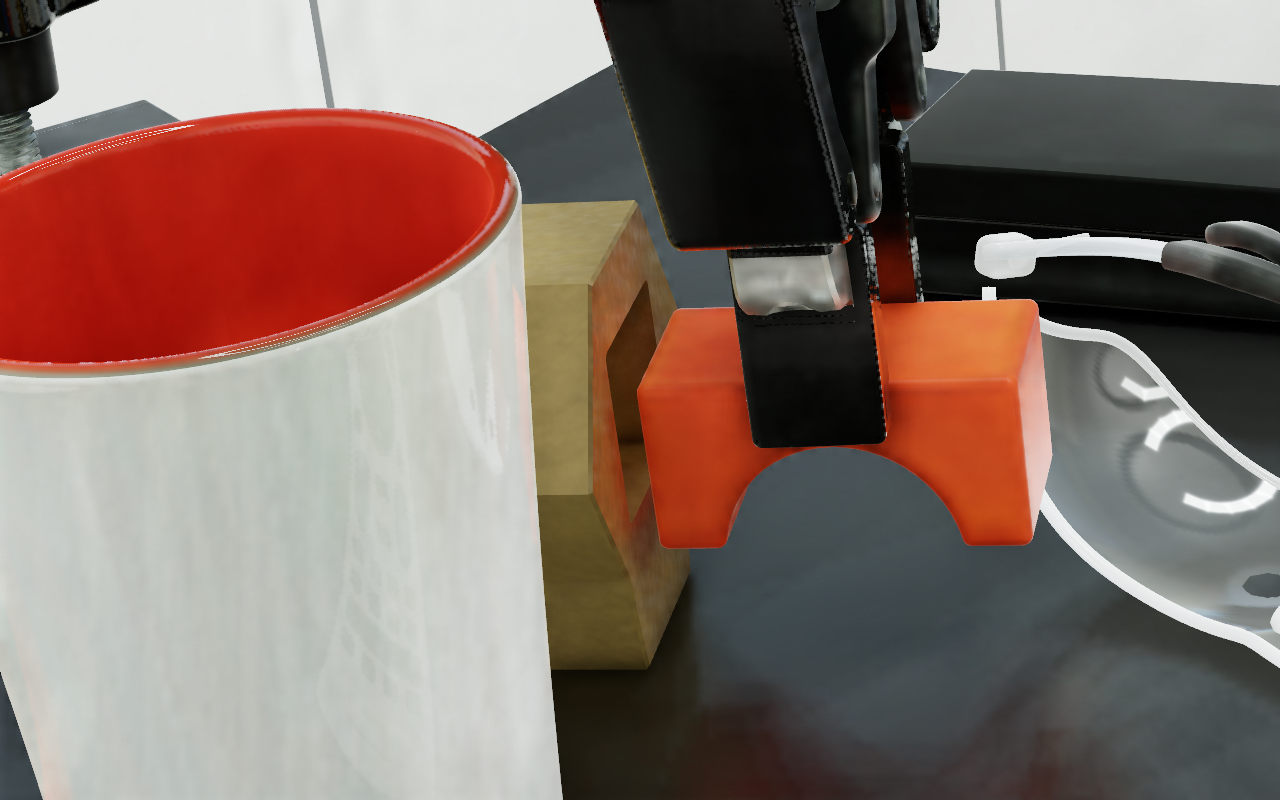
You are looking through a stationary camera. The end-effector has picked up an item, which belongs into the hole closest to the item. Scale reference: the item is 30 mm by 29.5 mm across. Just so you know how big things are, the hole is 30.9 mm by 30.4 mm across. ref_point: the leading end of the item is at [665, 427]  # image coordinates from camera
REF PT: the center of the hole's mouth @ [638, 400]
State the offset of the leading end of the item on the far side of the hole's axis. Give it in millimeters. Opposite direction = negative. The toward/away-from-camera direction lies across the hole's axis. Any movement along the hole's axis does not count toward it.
-2.3
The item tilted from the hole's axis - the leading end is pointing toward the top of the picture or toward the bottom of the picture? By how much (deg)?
0.0°
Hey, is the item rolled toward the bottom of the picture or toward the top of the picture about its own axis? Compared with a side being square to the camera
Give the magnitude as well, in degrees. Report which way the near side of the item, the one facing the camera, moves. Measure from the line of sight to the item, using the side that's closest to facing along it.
Down, 28.1°
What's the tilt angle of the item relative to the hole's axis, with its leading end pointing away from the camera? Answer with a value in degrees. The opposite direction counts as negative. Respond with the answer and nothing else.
-0.2
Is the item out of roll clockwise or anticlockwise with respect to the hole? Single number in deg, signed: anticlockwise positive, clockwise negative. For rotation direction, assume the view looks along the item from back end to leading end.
+1.4
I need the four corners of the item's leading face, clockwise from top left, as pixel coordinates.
[672, 305], [695, 464], [658, 551], [633, 388]
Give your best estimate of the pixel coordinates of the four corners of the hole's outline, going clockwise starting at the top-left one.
[646, 277], [670, 441], [630, 526], [605, 355]
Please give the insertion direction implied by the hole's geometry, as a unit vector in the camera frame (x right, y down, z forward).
[-0.97, 0.02, 0.26]
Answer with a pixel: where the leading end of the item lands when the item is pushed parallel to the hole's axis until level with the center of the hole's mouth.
[635, 428]
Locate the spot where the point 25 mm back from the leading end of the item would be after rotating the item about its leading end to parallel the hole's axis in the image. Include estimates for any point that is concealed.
[814, 424]
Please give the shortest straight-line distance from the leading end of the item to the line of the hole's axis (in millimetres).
5.2 mm
